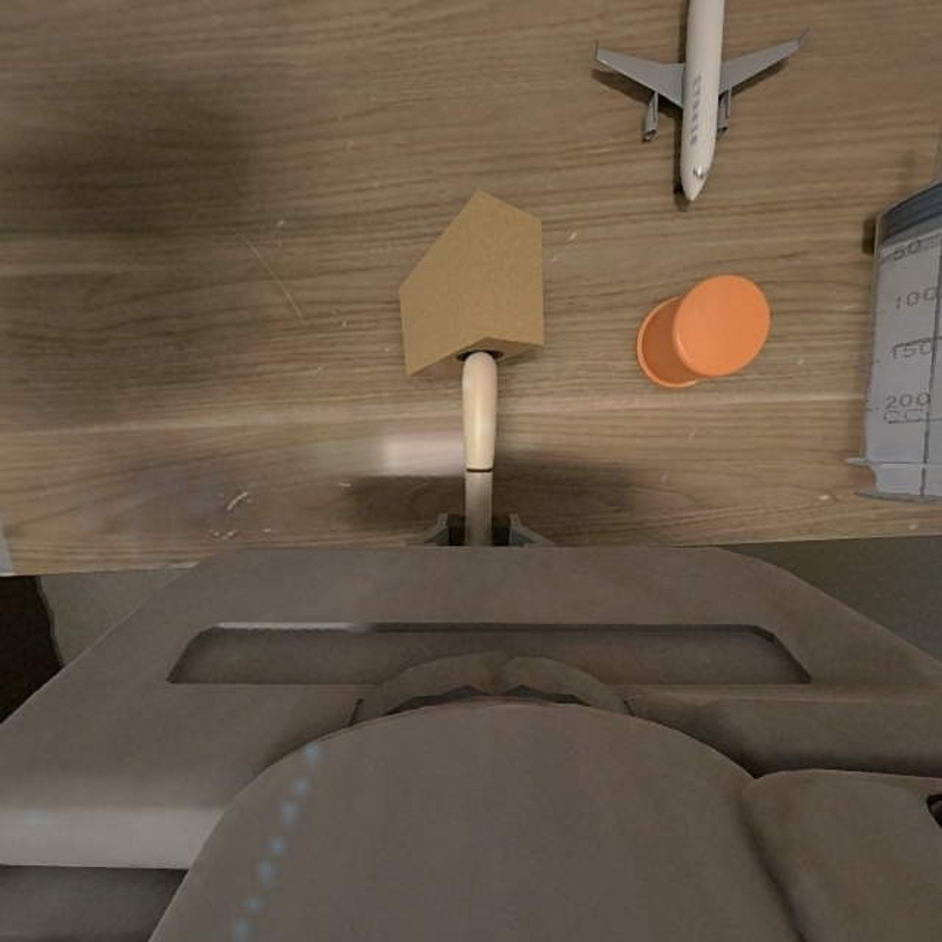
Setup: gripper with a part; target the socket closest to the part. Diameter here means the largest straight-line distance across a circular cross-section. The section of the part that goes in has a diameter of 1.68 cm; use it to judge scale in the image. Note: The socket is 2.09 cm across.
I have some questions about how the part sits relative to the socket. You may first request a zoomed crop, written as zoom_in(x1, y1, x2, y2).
zoom_in(380, 240, 600, 460)
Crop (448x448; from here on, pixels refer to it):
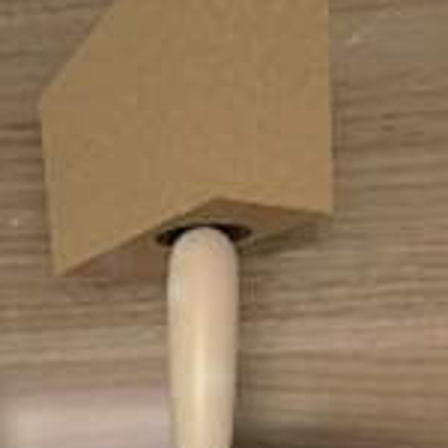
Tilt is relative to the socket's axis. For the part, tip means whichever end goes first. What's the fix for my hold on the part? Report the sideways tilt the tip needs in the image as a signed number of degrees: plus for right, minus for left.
-4°
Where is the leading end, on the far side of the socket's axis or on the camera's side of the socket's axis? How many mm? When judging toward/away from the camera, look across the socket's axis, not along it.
Unclear from this view: somewhere between 24.0 mm to the camera's side and 10.0 mm to the camera's side. I'd look again from closer, or from another side.
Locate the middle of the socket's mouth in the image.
[203, 236]
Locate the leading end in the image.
[204, 228]
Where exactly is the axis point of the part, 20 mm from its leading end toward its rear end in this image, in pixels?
[203, 317]
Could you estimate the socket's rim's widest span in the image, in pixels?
82
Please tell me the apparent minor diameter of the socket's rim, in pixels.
20
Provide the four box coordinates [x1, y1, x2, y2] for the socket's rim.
[162, 225, 243, 246]
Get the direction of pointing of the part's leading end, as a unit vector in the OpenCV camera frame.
[0.01, -0.99, -0.17]
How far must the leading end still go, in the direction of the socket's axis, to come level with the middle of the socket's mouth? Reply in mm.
1.6 mm
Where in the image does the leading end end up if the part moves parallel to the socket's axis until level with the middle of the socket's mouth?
[203, 221]
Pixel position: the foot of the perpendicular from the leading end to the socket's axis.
[203, 243]
